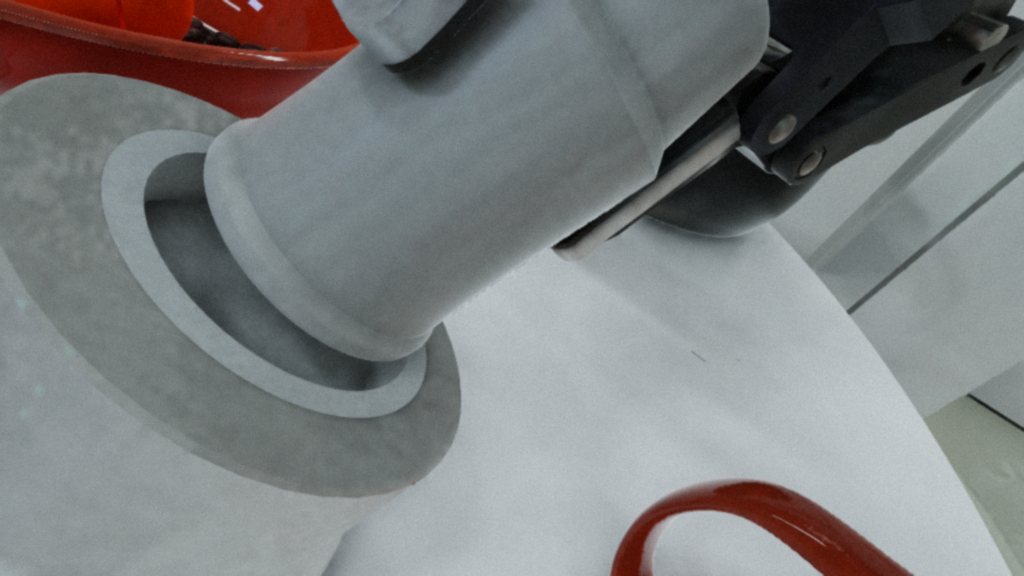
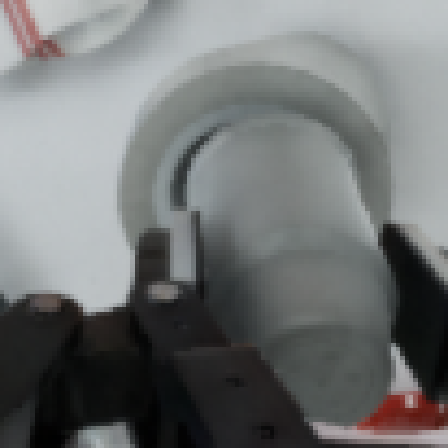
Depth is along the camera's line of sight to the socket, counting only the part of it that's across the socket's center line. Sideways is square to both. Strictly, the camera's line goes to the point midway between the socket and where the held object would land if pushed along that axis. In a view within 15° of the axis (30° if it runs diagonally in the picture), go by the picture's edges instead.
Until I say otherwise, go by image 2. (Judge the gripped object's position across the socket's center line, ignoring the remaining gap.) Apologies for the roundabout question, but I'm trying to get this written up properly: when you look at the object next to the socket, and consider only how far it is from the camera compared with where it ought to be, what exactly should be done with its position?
Move it farther from the camera
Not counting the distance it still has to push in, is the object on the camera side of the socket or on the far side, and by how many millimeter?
On the camera side, 3.5 mm.
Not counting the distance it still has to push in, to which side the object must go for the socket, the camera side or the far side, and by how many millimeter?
To the far side, 3.5 mm.
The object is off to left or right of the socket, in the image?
Right
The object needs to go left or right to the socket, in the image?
Left
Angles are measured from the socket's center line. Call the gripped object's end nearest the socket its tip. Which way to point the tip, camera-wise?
Away from the camera.
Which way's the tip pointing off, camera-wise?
Toward the camera.
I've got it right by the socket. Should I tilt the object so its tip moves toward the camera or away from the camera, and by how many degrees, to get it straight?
Tip away from the camera, 6°
